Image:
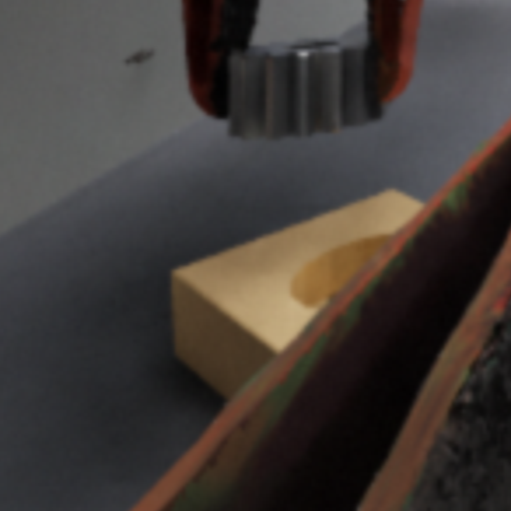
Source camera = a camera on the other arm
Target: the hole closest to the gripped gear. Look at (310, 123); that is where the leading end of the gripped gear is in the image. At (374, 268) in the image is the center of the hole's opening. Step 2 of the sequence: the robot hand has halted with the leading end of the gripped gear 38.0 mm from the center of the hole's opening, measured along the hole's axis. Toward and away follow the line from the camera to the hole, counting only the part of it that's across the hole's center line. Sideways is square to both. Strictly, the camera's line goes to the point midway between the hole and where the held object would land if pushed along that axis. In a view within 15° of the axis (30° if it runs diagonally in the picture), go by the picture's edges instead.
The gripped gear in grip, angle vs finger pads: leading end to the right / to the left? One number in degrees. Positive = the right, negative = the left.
-1

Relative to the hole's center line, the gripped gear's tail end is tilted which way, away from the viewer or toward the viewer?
Away

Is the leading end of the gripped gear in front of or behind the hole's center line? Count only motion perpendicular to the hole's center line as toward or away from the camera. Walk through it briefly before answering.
Leading end at (310, 123), hole at (374, 268)
Gap along the axis ≈ 38.0 mm
Pushed straight in, it lands at (314, 234)
Its miss has a component of 47.0 px away from the viewer
Scale that way ≈ 1.47 px/mm
Offset = 47.0 / 1.47 = 32.0 mm
Final answer: Behind

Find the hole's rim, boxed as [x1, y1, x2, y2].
[290, 232, 451, 309]

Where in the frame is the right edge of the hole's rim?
(452, 250)

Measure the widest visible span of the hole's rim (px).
166 px

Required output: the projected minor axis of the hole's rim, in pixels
67 px

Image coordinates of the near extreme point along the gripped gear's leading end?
(309, 137)

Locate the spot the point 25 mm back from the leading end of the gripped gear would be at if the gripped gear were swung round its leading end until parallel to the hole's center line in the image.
(308, 49)

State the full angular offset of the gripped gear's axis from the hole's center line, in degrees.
9°
